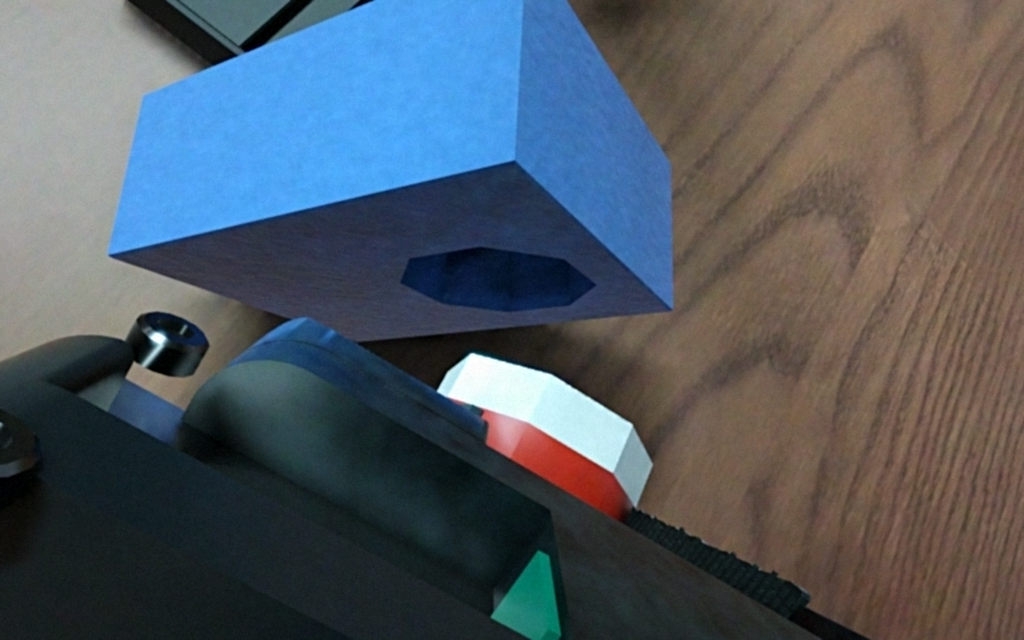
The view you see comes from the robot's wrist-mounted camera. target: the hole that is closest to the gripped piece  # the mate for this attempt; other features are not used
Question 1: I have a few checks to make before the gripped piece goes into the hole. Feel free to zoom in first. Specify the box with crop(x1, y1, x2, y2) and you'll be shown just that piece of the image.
crop(300, 130, 810, 640)
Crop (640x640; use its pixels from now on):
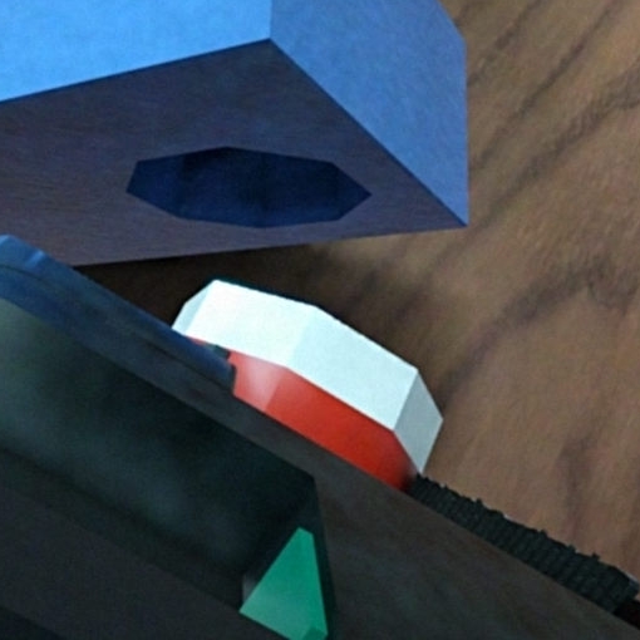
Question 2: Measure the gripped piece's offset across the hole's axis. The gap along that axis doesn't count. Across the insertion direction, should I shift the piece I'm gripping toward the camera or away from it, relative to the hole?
I should shift it away from the camera.
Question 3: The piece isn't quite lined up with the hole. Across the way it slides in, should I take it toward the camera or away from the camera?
away
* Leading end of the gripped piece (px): [310, 358]
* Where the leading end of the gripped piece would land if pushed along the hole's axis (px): [317, 171]
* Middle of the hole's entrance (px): [246, 193]
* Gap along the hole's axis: 30.6 mm
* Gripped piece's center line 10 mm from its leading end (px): [283, 416]
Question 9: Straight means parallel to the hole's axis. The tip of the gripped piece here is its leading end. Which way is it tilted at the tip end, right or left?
right
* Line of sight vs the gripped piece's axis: 73°
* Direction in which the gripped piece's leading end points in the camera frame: [0.43, -0.81, 0.39]
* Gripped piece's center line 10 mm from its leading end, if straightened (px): [308, 424]
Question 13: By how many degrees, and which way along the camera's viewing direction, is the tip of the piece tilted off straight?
10° away from the camera
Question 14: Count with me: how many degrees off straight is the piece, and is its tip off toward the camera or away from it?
10 degrees, away from the camera.
